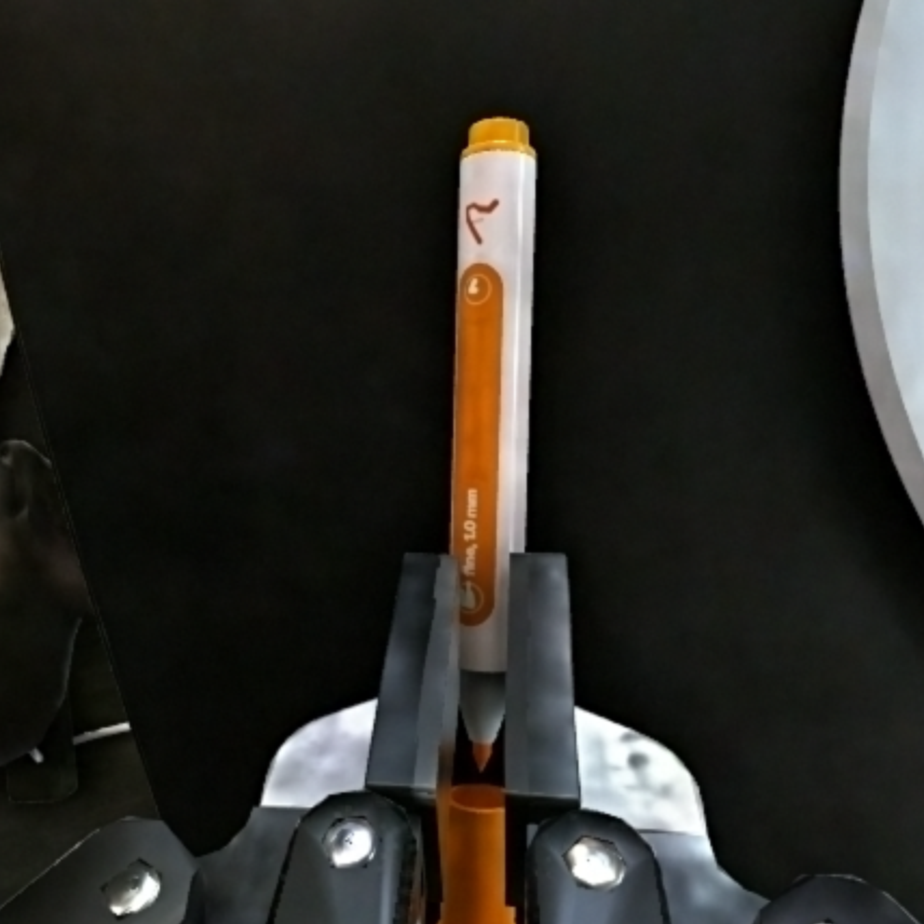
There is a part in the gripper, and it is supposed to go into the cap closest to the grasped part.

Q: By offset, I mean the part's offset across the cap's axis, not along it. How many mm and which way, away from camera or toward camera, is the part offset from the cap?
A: 2 mm away from the camera.
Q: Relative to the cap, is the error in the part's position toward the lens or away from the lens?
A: Away from the lens
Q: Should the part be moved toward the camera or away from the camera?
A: toward the camera
